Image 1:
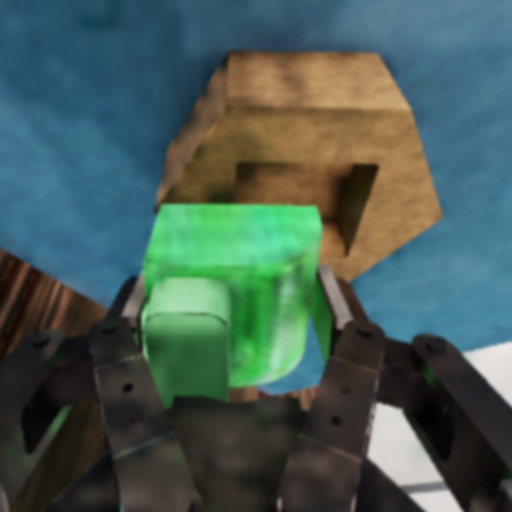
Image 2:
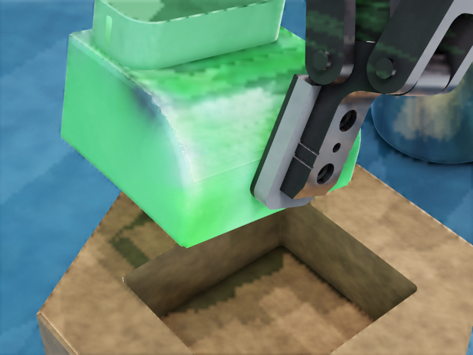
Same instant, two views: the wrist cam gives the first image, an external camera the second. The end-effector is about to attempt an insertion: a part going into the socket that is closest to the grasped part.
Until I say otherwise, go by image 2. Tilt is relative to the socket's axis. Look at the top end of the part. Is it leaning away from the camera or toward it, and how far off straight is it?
Away from the camera, 8 degrees
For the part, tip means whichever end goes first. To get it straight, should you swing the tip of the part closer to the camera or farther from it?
farther
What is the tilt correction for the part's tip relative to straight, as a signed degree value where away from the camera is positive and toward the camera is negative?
+8°
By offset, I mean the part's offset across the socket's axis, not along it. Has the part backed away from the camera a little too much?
Yes
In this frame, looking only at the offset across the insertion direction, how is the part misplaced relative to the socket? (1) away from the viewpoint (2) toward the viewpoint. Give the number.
1
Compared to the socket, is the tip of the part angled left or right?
Left.
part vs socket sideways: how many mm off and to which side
19.2 mm, left
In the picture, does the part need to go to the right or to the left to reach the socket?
It needs to go to the right.
